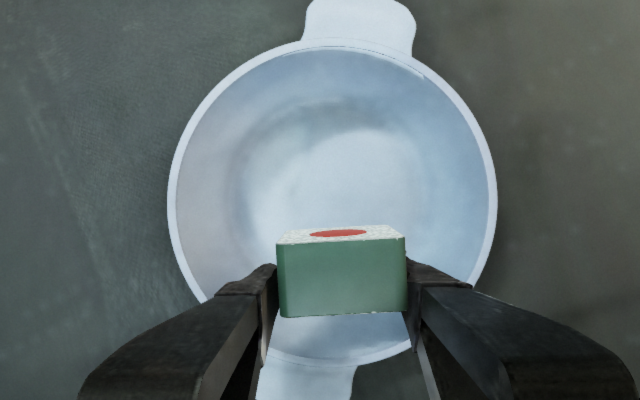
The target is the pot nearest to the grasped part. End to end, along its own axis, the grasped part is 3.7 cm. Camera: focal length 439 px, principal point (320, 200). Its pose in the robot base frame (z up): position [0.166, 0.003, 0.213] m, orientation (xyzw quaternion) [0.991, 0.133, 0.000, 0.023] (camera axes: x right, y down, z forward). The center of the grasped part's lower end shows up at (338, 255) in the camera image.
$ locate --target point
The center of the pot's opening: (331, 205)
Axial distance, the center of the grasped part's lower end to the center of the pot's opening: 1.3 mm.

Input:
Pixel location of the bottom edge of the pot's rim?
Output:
(331, 359)
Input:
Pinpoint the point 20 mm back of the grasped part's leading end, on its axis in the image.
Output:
(340, 266)
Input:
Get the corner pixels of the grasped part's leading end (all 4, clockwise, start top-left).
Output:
(287, 229), (386, 224), (389, 281), (290, 287)
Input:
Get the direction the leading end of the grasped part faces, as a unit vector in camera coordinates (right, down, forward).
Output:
[0.01, -0.04, 1.00]
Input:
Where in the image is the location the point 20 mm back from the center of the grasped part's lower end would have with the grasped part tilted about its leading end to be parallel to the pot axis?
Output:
(340, 266)
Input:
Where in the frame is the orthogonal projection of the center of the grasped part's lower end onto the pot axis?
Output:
(331, 205)
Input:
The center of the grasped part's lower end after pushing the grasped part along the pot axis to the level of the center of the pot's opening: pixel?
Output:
(338, 255)
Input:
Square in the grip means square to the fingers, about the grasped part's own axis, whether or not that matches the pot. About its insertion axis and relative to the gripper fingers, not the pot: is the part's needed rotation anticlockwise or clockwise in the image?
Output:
clockwise
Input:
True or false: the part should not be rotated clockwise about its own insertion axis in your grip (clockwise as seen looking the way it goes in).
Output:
False
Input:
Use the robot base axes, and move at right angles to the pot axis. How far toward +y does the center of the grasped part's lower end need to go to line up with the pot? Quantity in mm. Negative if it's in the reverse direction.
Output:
17.2
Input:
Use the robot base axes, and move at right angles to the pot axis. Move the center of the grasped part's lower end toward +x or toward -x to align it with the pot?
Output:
-x
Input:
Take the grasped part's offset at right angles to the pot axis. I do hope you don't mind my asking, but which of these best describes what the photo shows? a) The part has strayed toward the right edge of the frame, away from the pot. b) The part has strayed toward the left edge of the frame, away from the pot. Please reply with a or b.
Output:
a
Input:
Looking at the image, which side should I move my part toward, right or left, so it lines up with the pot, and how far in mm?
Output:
Left, 2.5 mm
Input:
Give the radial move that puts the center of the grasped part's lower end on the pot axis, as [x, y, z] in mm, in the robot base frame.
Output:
[-7.3, 17.2, 0.0]
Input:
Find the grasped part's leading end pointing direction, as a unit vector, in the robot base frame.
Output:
[0.01, -0.01, -1.00]
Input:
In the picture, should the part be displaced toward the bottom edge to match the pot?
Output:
No
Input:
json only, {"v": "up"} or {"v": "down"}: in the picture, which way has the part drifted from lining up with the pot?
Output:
{"v": "down"}
